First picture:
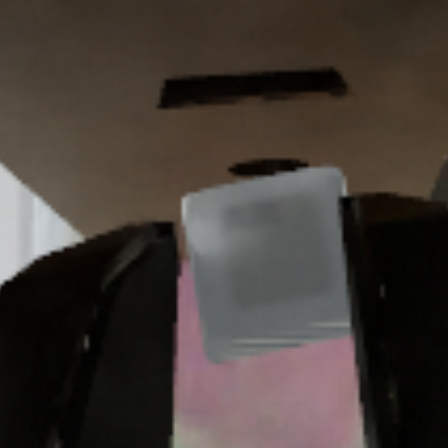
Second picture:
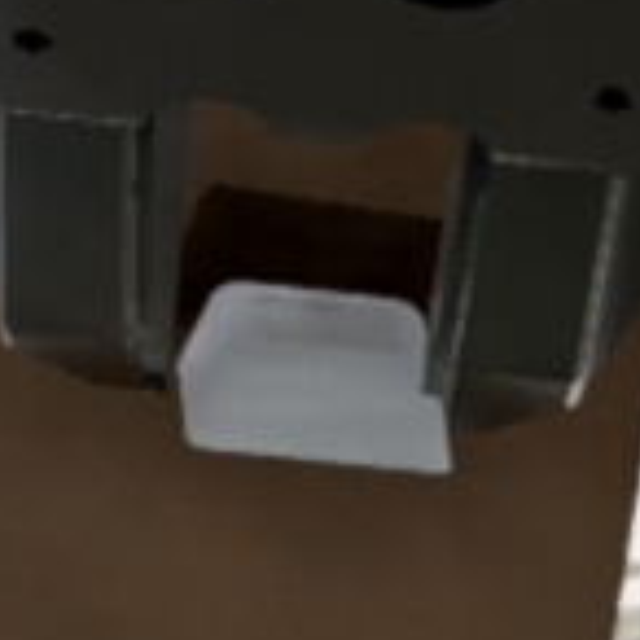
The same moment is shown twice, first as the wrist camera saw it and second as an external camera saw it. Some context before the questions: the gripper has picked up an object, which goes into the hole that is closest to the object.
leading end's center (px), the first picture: x=258, y=172
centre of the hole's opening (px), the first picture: x=253, y=88
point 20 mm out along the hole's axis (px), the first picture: x=262, y=296
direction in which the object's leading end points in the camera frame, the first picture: [-0.19, -0.87, 0.45]
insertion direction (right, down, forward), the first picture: [-0.05, -0.91, 0.41]
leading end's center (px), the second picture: x=309, y=330
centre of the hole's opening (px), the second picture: x=319, y=276
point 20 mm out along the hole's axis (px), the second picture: x=293, y=386
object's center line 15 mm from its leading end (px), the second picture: x=326, y=408
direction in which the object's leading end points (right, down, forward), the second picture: [-0.12, -0.34, 0.93]
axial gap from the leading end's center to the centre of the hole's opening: 8.3 mm
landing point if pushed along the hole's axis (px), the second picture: x=319, y=286
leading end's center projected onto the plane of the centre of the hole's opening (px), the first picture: x=254, y=90
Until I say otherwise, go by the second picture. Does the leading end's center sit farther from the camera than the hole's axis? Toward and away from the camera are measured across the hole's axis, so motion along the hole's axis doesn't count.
yes
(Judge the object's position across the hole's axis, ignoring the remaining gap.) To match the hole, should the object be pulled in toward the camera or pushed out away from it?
Pulled in
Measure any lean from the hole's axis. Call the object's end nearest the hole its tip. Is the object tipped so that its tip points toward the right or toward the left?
Its tip points toward the left.
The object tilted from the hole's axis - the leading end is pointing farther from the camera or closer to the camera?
farther
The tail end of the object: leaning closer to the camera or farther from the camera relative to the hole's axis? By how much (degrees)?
closer, 4°
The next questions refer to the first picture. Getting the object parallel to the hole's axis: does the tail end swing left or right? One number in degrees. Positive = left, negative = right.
8
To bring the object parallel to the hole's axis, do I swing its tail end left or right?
left
